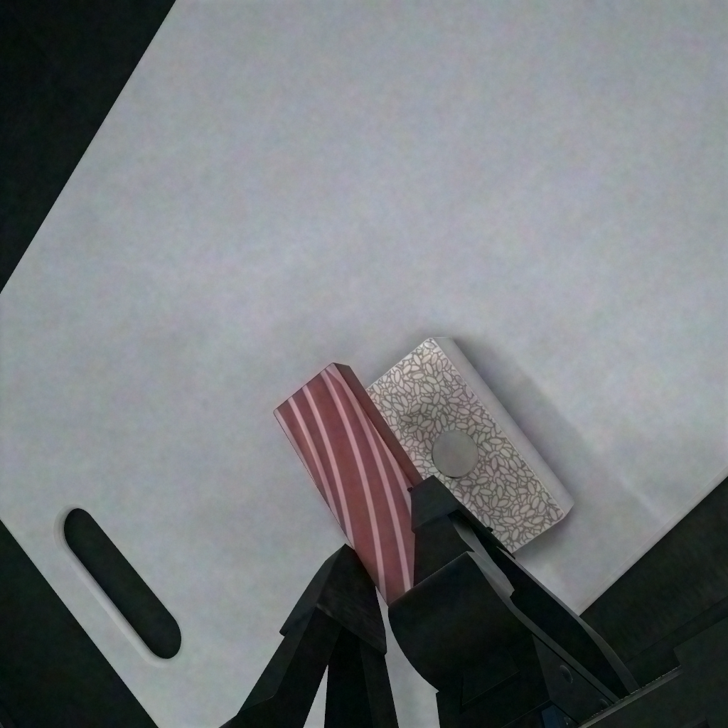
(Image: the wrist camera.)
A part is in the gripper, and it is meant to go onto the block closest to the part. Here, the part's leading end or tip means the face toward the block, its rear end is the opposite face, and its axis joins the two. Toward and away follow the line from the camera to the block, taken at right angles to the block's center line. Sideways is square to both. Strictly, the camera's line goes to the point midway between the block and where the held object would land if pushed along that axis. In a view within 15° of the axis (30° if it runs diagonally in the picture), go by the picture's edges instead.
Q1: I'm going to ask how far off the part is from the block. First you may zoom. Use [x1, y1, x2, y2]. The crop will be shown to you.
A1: [180, 260, 570, 650]
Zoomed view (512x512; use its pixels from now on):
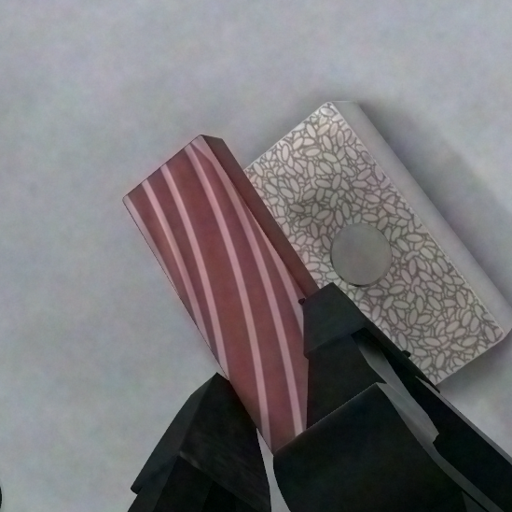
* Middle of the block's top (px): [359, 255]
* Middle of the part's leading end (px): [270, 309]
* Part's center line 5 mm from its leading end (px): [259, 310]
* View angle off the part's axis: 25 deg
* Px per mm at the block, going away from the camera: 3.9
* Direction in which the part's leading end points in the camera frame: [0.45, 0.10, 0.89]
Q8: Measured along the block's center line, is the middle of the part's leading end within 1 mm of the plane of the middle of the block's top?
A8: No
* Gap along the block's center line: 39.1 mm
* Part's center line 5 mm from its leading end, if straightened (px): [261, 314]
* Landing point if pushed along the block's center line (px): [328, 278]
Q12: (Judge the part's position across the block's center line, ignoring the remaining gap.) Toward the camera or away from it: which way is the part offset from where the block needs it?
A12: Away
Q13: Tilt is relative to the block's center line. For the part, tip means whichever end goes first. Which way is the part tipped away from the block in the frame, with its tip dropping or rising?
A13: dropping
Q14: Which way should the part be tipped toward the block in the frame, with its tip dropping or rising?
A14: rising
